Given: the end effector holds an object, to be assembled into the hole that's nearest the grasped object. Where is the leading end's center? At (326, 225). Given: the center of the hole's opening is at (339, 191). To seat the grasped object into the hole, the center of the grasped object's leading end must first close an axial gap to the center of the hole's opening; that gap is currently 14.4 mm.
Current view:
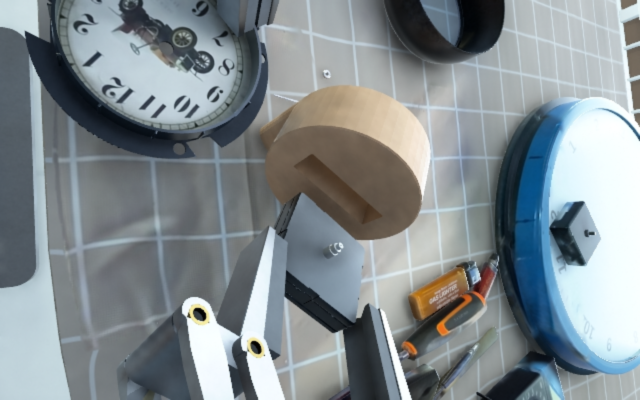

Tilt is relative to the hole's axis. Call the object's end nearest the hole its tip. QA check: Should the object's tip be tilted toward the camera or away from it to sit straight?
The tip should be tilted 14° toward the camera.
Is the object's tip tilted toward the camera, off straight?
No.
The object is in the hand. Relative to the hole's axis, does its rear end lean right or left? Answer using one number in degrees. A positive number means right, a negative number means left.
4
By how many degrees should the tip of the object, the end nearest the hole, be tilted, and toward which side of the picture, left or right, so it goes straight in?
4° to the right
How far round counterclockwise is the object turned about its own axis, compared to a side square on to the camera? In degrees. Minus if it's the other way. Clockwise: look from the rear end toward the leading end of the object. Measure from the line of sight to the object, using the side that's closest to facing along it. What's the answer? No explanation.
-34
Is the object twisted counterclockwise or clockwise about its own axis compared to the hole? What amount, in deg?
0 deg
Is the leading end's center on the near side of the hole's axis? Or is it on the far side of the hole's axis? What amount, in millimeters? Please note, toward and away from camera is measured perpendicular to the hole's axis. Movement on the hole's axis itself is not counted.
17.0 mm to the far side
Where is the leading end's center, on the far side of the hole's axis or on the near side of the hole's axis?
Far side
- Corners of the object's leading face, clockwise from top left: (284, 202), (301, 189), (365, 247), (347, 257)
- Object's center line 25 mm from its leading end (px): (318, 255)
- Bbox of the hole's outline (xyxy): [293, 153, 383, 224]
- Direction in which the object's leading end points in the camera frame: [0.19, -0.60, 0.78]
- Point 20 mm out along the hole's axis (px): (329, 217)
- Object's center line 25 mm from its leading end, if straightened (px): (312, 260)
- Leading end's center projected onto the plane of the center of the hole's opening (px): (332, 208)
